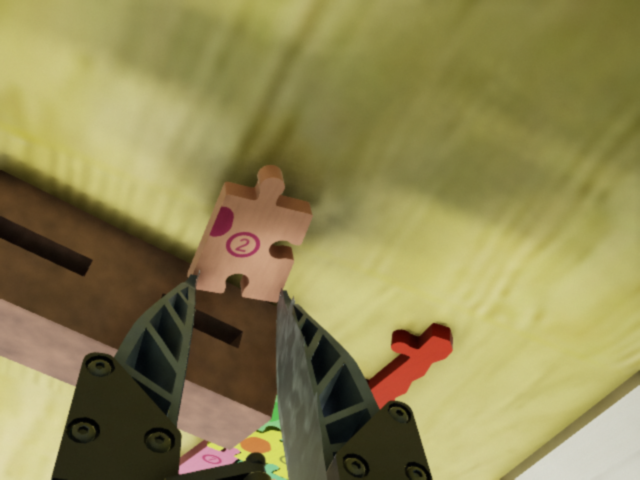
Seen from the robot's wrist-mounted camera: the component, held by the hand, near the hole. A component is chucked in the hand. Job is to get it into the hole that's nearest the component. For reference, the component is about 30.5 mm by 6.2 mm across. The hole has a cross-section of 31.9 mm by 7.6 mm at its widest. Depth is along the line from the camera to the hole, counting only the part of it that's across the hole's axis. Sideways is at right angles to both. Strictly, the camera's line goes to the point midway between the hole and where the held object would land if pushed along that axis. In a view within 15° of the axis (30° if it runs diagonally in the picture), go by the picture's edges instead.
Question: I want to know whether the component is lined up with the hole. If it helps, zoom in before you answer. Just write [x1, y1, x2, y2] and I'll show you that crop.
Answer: [130, 110, 390, 370]
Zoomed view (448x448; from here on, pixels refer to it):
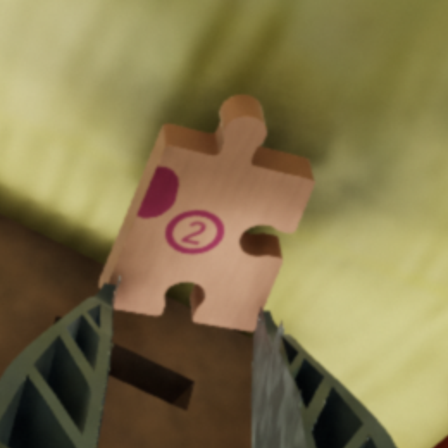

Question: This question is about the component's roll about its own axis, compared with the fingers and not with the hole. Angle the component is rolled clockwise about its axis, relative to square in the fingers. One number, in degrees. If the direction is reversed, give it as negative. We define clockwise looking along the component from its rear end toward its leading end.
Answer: -7

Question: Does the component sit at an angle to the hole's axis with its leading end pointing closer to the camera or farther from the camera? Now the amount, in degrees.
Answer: 7 degrees closer

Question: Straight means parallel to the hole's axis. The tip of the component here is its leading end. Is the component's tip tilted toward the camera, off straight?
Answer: Yes.

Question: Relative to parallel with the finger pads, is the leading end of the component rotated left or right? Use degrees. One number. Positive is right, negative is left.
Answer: -4

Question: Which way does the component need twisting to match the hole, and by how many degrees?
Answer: Clockwise, 14°

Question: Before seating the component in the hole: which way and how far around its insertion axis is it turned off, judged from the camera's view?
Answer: counterclockwise 14°

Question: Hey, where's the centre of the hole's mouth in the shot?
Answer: (122, 363)

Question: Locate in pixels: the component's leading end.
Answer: (177, 308)

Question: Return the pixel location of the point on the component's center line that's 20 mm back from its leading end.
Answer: (212, 232)

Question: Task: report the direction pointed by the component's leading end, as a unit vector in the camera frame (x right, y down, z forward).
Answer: [-0.39, 0.72, 0.57]

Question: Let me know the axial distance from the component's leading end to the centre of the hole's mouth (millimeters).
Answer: 24

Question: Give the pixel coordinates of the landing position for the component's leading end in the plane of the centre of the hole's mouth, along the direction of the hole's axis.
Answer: (125, 365)
